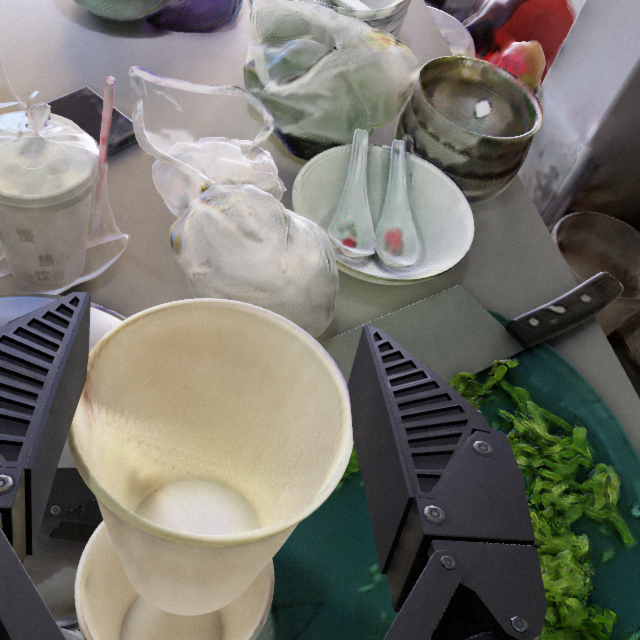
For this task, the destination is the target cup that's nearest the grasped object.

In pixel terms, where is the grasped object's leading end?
[193, 545]
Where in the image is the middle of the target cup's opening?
[177, 577]
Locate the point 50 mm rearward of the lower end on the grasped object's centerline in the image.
[202, 486]
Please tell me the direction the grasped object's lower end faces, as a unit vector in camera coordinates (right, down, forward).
[-0.20, 0.63, 0.75]
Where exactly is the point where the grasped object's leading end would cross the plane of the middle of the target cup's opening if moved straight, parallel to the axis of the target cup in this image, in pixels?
[189, 567]
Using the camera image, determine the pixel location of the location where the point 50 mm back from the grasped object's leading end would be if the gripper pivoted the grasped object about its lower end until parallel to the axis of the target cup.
[201, 493]
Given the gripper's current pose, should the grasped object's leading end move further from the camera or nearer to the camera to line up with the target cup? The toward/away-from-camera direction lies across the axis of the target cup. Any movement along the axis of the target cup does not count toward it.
nearer
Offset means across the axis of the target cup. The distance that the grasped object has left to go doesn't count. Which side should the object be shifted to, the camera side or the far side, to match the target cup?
The camera side, 4.3 mm.
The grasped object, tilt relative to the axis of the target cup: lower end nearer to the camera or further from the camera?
nearer
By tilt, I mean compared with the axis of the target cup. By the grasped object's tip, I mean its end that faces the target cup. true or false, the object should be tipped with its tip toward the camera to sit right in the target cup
false
